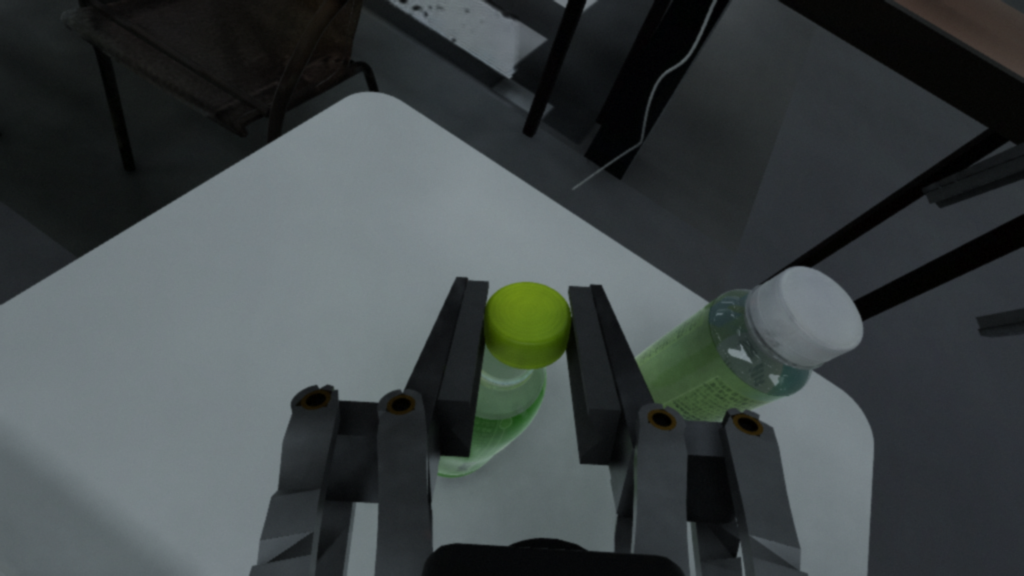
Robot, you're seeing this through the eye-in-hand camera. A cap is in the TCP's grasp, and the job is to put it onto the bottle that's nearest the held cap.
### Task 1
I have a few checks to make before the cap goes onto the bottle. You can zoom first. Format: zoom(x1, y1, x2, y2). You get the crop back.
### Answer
zoom(390, 250, 570, 430)
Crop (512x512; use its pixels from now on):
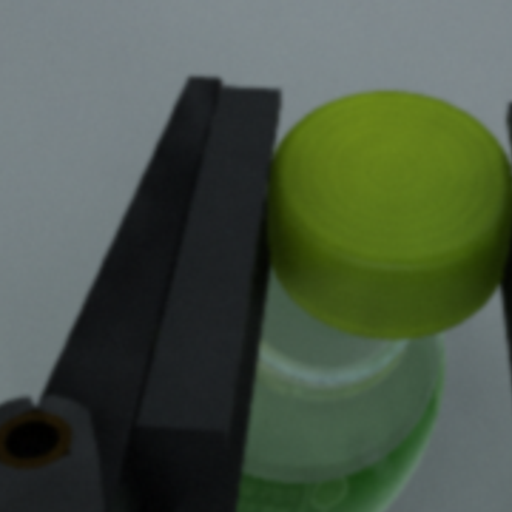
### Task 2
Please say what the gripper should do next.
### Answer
Swing the cap's top 13.3° right and 14.4° toward the bottom of the picture, pivoting on its leading end. Shift the cap 2.1 mm left and 4.6 mm toward the top of the picture. Then slide it straight on.
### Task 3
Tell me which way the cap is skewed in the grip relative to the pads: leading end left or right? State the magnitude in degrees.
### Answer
0.5° right
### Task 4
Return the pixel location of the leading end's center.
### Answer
[387, 240]
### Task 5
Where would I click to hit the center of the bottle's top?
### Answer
[342, 250]
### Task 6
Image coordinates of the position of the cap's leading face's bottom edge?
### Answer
[391, 340]
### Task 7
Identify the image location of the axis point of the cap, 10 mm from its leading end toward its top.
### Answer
[391, 187]
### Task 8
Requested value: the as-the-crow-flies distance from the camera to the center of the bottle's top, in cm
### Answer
17.5 cm
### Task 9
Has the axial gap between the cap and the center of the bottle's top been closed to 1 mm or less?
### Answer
No
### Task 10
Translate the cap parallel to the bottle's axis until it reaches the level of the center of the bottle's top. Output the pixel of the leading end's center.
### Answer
[357, 282]
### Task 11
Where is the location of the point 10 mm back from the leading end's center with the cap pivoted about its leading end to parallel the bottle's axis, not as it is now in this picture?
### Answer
[411, 206]
